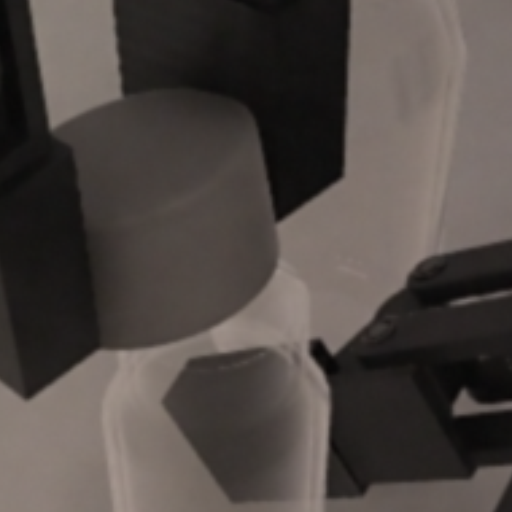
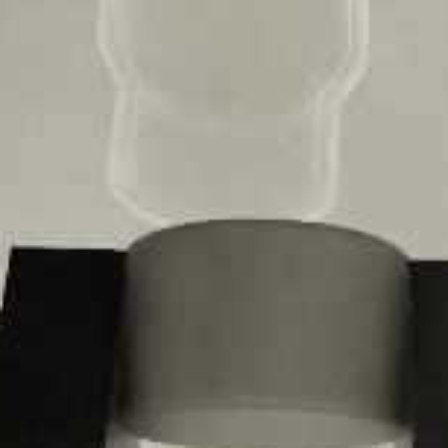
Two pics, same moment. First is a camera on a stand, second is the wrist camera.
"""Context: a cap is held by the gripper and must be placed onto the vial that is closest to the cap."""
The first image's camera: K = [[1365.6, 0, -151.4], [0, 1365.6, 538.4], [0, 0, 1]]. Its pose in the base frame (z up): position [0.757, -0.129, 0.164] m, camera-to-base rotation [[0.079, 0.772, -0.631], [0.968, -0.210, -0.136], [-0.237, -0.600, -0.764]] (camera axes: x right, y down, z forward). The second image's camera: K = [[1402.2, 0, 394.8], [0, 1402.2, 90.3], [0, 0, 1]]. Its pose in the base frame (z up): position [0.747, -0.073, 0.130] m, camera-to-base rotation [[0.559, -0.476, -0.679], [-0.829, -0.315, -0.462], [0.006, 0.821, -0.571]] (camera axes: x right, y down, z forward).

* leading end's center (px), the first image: (157, 279)
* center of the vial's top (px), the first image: (209, 296)
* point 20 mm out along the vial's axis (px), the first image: (199, 97)
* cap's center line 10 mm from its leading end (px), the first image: (131, 175)
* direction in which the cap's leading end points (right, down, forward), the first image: [0.35, 0.71, 0.61]
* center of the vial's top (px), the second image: (222, 202)
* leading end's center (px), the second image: (268, 257)
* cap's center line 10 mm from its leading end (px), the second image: (261, 400)
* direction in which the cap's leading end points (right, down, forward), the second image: [0.01, -0.92, 0.38]
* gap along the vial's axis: 3.0 mm
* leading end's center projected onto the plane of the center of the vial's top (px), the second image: (270, 221)
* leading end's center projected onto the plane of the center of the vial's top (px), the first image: (159, 304)
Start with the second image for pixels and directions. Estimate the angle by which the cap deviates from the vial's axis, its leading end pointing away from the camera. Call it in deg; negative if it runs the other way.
-12
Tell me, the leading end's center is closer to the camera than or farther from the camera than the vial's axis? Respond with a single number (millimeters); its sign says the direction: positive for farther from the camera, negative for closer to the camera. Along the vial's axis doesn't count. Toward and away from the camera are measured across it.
2.2
